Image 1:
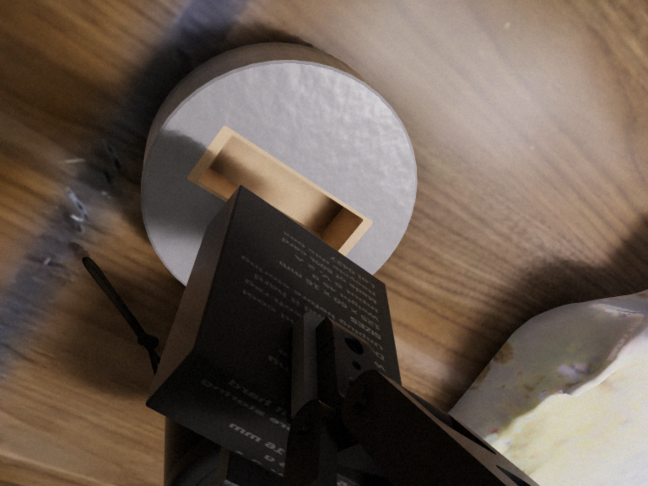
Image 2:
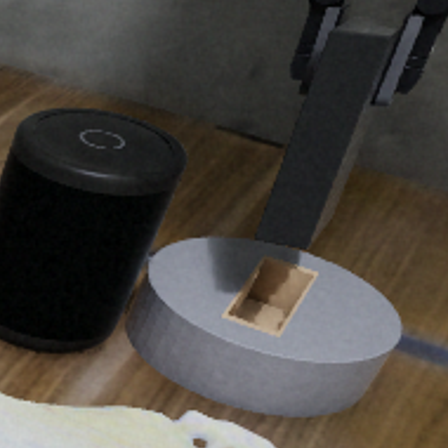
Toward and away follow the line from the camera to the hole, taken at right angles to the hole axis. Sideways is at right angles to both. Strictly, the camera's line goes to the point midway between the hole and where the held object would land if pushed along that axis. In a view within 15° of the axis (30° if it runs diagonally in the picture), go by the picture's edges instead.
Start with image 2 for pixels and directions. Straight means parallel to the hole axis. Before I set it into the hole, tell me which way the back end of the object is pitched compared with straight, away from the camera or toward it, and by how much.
Away from the camera by 10°
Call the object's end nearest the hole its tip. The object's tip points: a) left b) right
b
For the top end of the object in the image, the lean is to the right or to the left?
left
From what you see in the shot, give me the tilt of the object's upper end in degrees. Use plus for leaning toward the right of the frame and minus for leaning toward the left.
-7°
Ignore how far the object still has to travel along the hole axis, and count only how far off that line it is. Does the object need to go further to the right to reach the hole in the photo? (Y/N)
Y
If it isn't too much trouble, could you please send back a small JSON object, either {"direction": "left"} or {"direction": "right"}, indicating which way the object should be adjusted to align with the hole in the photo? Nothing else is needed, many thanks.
{"direction": "right"}
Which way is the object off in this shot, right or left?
It's off to the left.
